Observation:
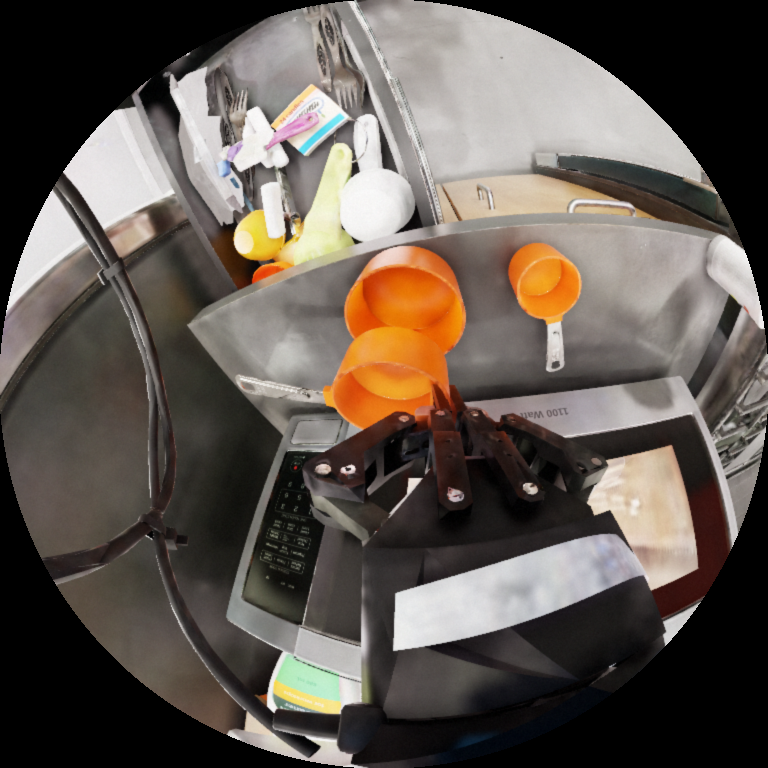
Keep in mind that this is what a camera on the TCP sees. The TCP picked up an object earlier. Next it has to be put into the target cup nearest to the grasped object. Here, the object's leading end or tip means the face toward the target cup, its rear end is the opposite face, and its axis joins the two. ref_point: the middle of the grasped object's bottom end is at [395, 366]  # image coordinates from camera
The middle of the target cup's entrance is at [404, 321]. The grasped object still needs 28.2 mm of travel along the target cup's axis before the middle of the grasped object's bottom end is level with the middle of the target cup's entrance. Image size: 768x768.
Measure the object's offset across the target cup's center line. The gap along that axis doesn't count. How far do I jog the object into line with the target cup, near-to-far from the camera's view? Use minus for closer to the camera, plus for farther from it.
-19.2 mm
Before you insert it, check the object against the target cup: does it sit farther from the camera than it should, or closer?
Farther
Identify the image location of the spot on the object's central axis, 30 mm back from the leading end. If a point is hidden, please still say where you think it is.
[390, 400]
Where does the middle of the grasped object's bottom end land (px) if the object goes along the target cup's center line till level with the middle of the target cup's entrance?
[399, 341]
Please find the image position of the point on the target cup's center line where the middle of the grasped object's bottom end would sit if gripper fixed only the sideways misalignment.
[400, 346]
